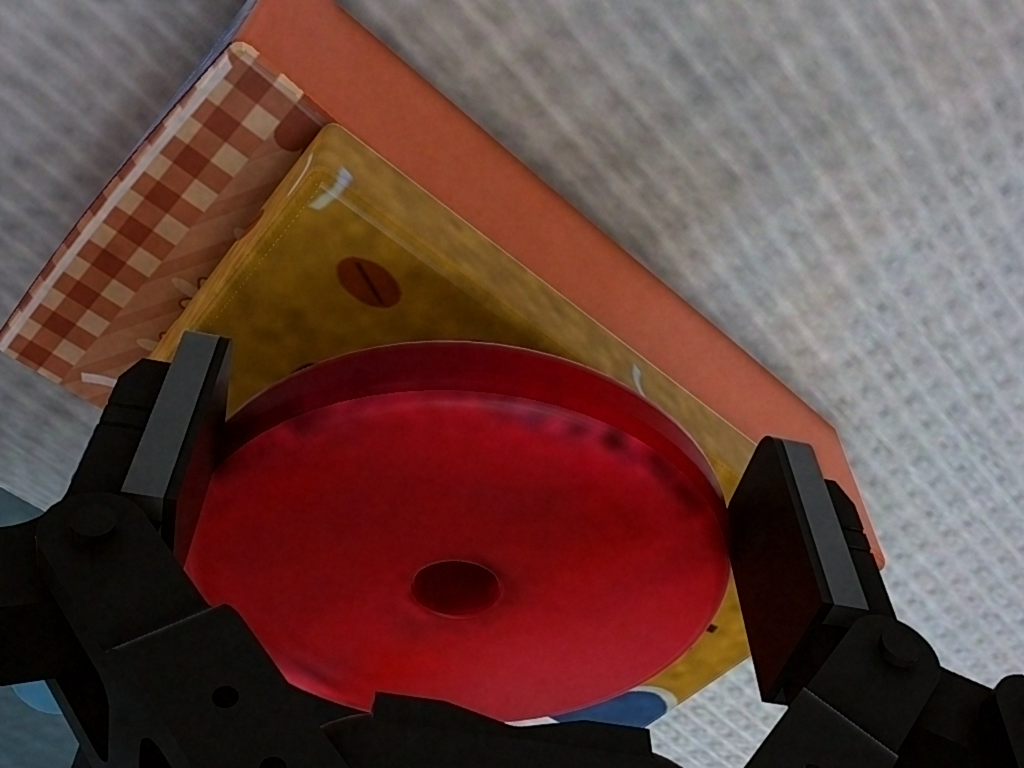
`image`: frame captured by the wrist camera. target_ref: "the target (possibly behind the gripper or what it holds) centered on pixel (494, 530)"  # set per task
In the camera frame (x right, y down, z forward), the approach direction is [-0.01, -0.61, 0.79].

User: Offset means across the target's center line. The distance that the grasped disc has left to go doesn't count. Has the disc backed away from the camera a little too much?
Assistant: No
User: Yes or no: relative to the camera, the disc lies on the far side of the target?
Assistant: No
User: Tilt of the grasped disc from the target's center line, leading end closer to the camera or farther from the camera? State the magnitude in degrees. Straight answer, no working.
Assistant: closer, 5 deg
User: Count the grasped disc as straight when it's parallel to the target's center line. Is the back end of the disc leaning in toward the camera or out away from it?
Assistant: away
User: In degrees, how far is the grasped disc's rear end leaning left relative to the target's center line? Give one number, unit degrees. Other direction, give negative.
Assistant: 1
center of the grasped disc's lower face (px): [459, 530]
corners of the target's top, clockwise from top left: [312, 173], [893, 565], [609, 755], [67, 492]
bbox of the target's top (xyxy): [67, 173, 893, 755]
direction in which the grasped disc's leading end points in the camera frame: [0.01, -0.68, 0.73]
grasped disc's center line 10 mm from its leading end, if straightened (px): [458, 572]
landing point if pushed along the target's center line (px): [463, 441]
